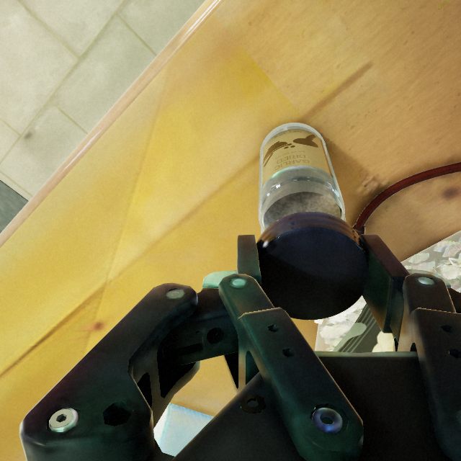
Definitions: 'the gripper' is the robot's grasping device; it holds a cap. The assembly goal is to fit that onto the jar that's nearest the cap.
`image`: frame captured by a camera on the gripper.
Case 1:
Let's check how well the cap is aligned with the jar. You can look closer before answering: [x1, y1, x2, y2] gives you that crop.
[200, 130, 420, 350]
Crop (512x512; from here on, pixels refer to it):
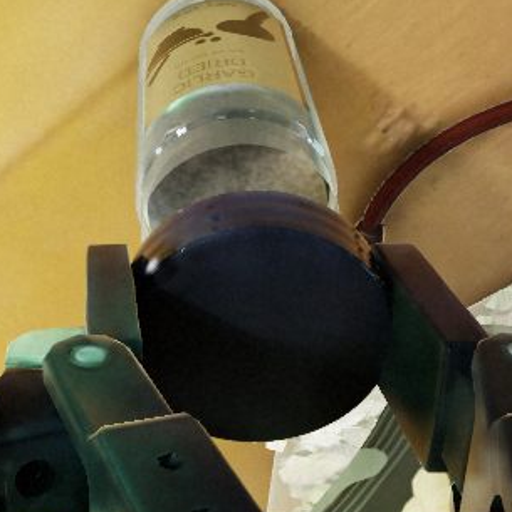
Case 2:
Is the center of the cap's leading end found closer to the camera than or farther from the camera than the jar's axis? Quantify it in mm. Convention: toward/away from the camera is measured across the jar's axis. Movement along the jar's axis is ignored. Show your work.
Leading end at (250, 299), jar at (236, 209)
Gap along the axis ≈ 33.3 mm
Pushed straight on, it lands at (236, 201)
Its miss has a component of 7.7 px closer to the camera
Scale that way ≈ 4.12 px/mm
Offset = 7.7 / 4.12 = 1.9 mm
Final answer: 1.9 mm closer
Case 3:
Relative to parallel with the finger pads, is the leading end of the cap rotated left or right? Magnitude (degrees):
4° right
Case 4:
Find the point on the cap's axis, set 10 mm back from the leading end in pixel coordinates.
(255, 333)
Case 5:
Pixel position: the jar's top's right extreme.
(328, 196)
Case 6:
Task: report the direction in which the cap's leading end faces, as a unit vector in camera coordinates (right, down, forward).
[0.08, -0.52, 0.85]
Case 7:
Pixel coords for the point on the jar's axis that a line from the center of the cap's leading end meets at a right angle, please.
(250, 308)
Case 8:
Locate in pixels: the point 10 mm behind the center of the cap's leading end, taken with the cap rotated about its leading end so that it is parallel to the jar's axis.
(255, 335)
